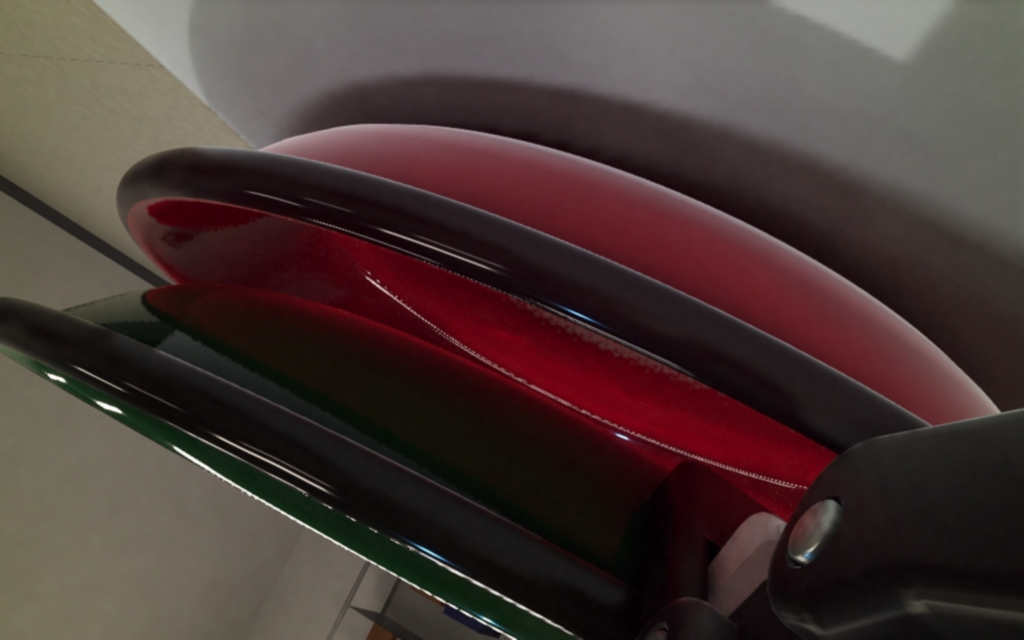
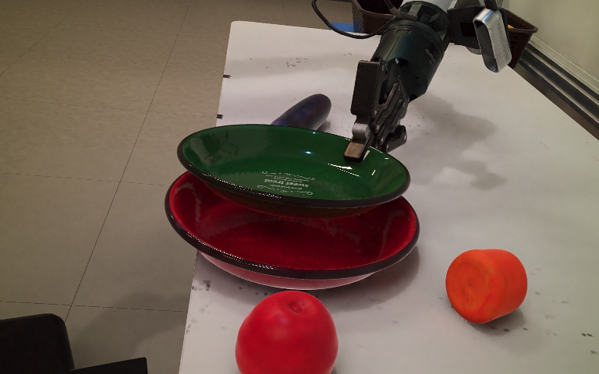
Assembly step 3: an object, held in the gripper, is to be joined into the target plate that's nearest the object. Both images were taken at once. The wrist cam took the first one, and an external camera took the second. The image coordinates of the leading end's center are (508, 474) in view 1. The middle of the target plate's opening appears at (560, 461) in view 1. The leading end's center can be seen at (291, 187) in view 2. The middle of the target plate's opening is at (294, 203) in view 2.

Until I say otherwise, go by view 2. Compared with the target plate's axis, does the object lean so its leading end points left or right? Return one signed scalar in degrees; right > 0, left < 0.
-1
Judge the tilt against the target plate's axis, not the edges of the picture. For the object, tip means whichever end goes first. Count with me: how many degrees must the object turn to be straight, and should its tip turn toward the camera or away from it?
5 degrees, away from the camera.
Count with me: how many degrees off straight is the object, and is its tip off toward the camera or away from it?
5 degrees, toward the camera.
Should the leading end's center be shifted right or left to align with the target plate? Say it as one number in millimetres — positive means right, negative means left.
4.8
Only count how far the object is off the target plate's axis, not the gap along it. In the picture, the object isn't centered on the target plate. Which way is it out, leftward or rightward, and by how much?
Leftward, 4.8 mm
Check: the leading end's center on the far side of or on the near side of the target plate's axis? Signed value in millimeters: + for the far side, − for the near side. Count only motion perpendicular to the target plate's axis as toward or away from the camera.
15.4
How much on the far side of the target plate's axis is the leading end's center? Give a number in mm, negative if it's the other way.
15.4
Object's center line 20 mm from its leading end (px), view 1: (470, 549)
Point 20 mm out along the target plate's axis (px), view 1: (528, 531)
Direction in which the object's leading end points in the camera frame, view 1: [0.45, -0.83, 0.34]
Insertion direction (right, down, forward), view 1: [0.43, -0.86, 0.26]
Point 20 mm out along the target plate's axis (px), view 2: (296, 185)
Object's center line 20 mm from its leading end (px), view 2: (293, 168)
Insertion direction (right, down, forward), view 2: [-0.12, 0.90, 0.42]
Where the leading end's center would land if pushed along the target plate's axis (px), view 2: (290, 196)
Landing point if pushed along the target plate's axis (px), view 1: (526, 437)
